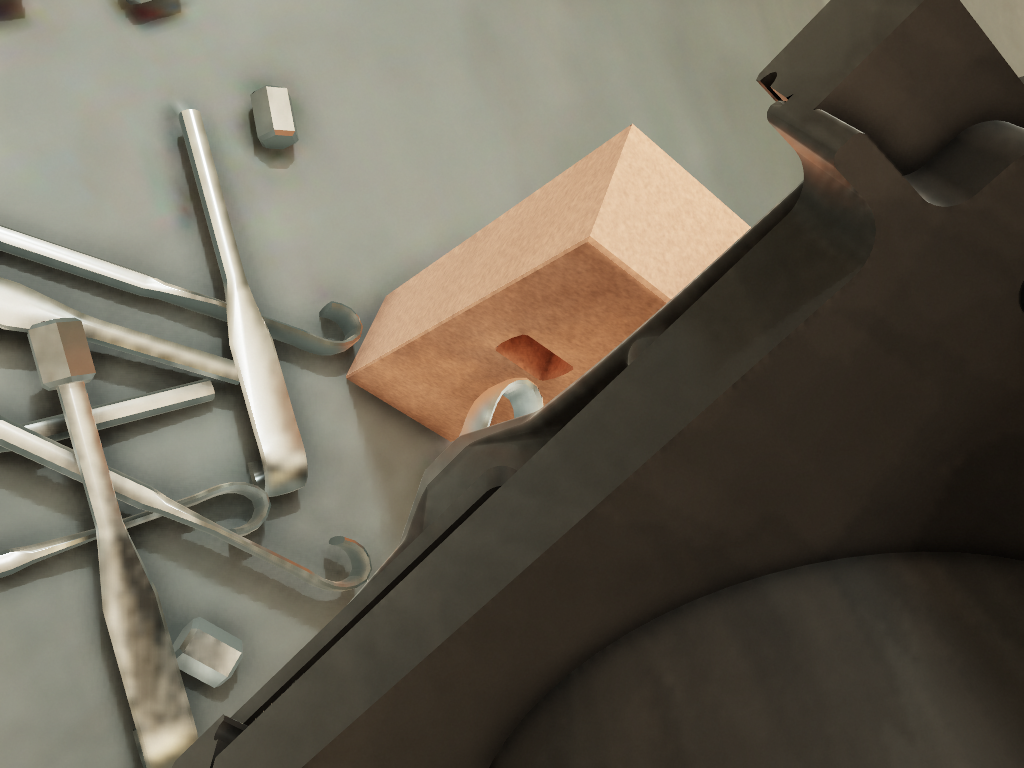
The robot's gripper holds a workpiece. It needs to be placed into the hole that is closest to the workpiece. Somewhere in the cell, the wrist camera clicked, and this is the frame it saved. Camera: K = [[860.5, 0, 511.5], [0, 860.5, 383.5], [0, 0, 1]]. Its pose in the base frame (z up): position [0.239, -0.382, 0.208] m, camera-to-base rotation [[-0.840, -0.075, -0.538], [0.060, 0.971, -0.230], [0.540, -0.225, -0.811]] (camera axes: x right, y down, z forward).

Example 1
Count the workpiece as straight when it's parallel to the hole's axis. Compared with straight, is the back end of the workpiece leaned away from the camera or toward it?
Toward the camera
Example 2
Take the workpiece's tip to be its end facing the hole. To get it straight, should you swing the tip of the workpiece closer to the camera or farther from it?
closer
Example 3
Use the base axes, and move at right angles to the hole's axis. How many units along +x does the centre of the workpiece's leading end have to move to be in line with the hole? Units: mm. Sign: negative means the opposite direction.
0.9
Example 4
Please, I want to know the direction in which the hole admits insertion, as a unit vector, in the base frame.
[-0.45, -0.89, 0.00]
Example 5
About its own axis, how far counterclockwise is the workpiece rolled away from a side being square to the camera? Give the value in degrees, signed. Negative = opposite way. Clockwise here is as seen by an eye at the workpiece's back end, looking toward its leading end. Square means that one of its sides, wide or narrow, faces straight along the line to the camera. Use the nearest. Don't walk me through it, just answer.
-24
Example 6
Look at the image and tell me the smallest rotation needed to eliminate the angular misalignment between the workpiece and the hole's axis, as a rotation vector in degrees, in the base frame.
[-2, 1, 4]
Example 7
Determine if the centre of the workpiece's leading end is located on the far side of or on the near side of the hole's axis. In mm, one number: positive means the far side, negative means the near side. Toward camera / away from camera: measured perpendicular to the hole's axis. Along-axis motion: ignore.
3.5
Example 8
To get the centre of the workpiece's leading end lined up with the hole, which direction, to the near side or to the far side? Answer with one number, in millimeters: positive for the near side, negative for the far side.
3.5
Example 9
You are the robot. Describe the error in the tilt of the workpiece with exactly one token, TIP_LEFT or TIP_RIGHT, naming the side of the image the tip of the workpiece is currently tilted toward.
TIP_RIGHT
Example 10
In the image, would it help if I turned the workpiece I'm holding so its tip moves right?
No
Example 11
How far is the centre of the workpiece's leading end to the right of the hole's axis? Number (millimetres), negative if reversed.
-0.6
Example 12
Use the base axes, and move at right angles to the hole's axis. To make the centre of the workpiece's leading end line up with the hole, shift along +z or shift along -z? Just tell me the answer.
+z
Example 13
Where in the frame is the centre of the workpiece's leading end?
x=520, y=385
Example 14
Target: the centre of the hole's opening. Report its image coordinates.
x=533, y=358
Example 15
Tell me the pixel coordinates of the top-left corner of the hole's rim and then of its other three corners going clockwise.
x=491, y=347, x=523, y=332, x=577, y=369, x=543, y=382
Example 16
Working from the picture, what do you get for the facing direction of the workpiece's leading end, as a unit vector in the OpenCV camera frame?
[0.36, -0.79, 0.50]
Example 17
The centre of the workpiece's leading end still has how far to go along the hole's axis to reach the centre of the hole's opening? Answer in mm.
5.5 mm
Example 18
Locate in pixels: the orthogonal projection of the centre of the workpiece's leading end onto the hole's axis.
x=525, y=379
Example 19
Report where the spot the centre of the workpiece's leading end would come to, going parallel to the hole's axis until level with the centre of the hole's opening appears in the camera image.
x=528, y=364
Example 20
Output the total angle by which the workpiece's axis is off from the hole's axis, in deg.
4°
